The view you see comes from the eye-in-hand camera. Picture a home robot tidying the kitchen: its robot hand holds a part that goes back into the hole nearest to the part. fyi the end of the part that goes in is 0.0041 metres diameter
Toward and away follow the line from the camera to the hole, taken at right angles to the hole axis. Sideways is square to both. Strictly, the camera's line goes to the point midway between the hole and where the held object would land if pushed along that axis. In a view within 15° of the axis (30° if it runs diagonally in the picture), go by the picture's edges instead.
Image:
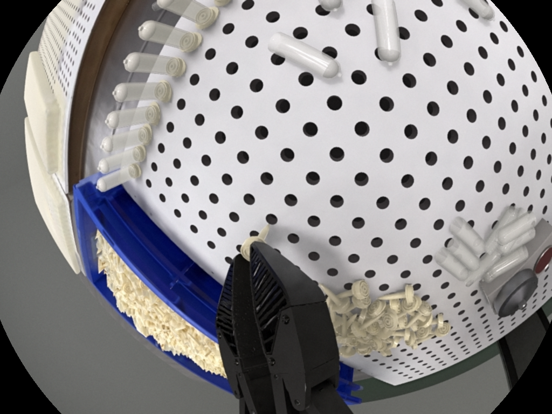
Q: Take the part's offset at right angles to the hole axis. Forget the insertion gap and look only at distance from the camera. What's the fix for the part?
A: Move it toward the camera.
